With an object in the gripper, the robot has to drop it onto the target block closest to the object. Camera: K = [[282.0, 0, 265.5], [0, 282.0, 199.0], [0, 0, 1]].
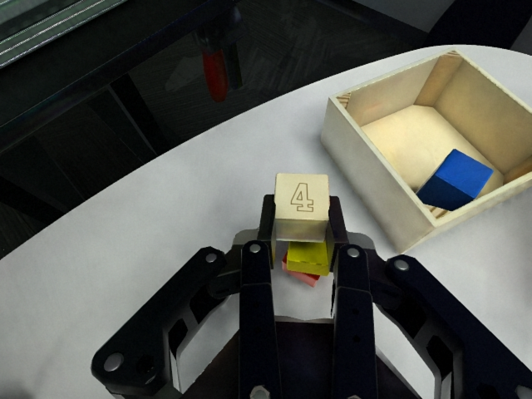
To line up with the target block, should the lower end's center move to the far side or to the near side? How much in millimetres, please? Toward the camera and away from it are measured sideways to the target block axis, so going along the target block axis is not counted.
6.3 mm to the near side

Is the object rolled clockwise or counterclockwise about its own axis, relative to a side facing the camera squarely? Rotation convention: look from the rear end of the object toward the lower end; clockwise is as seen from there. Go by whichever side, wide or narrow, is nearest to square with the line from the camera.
counterclockwise

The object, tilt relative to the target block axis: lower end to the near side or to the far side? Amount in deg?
5.4 degrees to the near side

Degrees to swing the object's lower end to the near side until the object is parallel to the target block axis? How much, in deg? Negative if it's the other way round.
-5.4

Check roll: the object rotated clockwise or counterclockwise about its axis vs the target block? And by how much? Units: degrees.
6.4 degrees counterclockwise

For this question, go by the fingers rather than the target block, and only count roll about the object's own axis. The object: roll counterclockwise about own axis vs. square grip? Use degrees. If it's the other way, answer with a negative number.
-0.4
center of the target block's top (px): x=312, y=240
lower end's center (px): x=299, y=220
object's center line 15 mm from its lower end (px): x=300, y=207
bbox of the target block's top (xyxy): [286, 216, 338, 267]
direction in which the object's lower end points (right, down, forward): [0.06, 0.54, 0.84]
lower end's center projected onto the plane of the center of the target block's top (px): x=298, y=228
